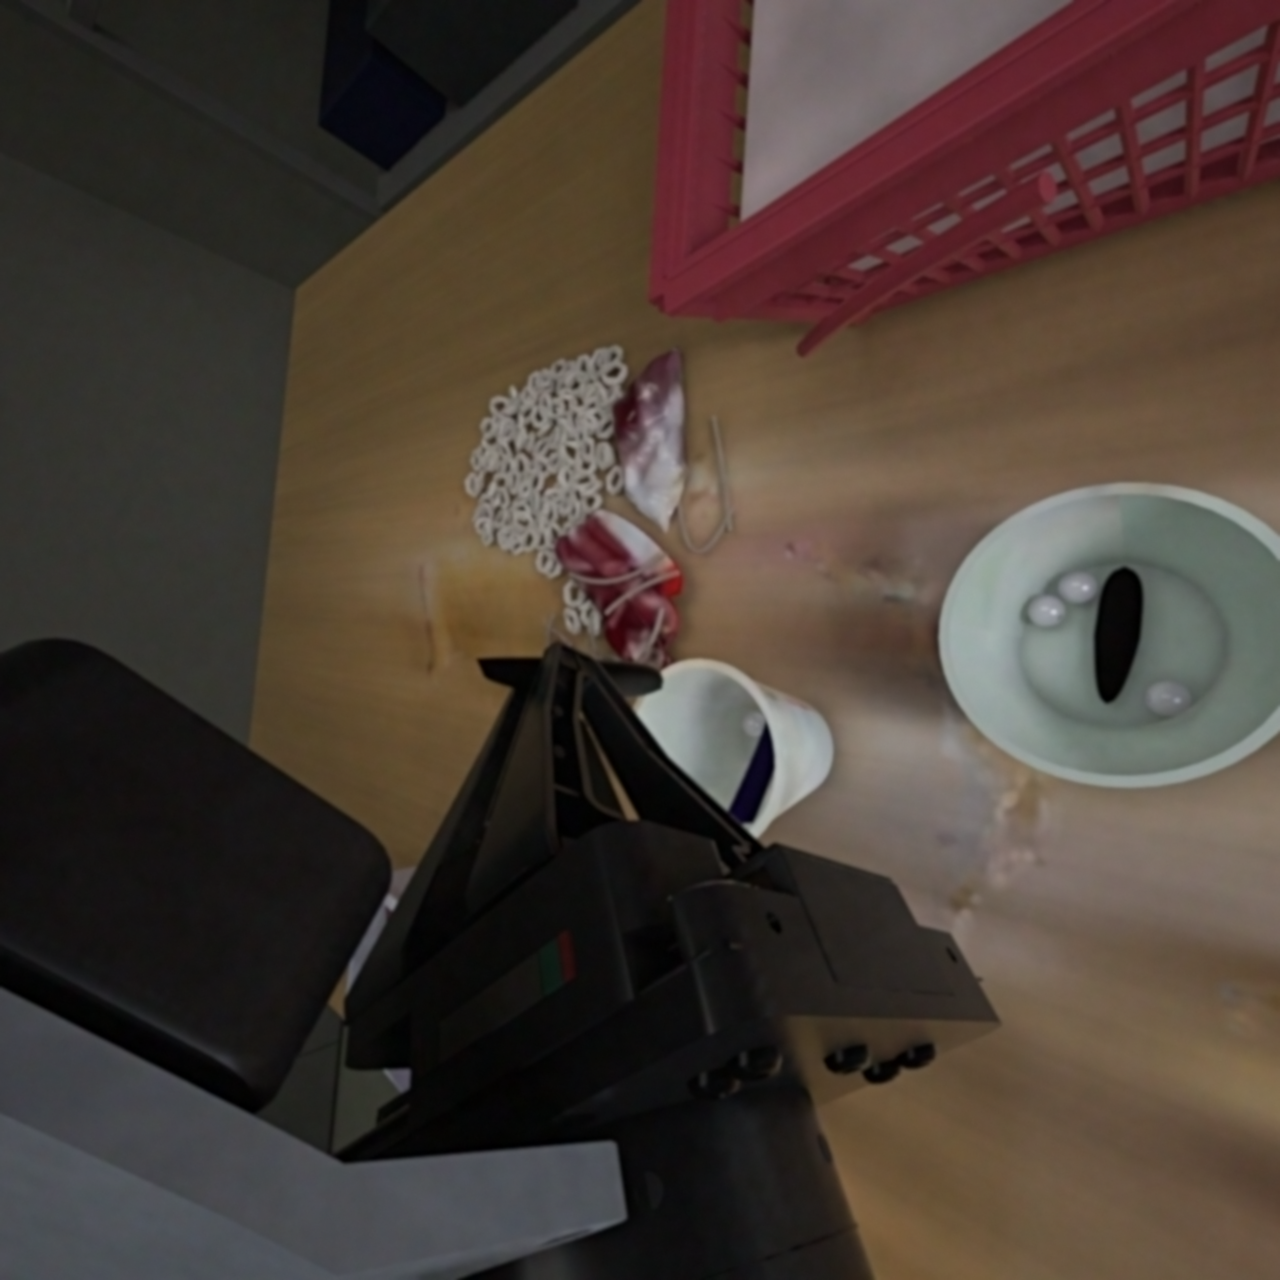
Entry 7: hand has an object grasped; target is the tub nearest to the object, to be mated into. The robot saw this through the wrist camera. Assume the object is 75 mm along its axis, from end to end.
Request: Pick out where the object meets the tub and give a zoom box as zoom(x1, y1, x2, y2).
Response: zoom(500, 450, 980, 930)
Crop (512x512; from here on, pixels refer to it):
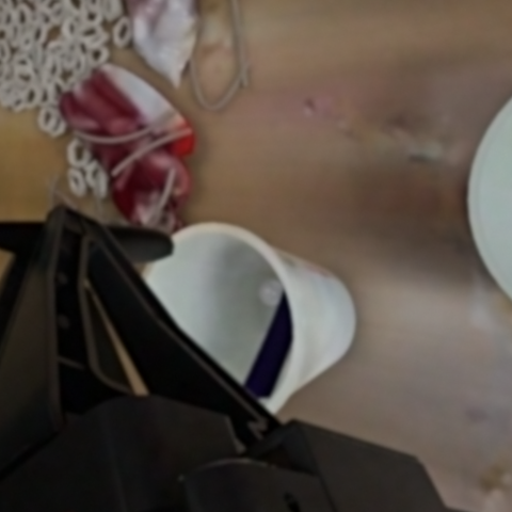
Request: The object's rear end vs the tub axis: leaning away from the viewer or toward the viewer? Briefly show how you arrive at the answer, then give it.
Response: If it were straight, the object would be seen about 39° from end-on
It's seen about 34° from end-on
Its rear end leans 39 - 34 = 5° toward the viewer, so its leading end points away from the viewer
Final answer: toward
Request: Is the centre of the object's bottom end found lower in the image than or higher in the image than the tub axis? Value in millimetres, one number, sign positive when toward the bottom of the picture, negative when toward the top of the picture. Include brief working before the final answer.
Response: Leading end at (167, 248), tub at (209, 326)
Gap along the axis ≈ 38.0 mm
Pushed straight in, it lands at (236, 251)
Its miss has a component of 73.9 px toward the top of the picture
Scale that way ≈ 2.84 px/mm
Offset = 73.9 / 2.84 = 26.0 mm
Final answer: -26.0
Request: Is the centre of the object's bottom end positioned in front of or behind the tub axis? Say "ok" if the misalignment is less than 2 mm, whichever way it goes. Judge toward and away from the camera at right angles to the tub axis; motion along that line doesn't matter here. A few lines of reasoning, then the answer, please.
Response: Leading end at (167, 248), tub at (209, 326)
Gap along the axis ≈ 38.0 mm
Pushed straight in, it lands at (236, 251)
Its miss has a component of 30.6 px toward the viewer
Scale that way ≈ 2.33 px/mm
Offset = 30.6 / 2.33 = 13.1 mm
Final answer: in front
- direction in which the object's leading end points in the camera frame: [0.58, 0.09, 0.81]
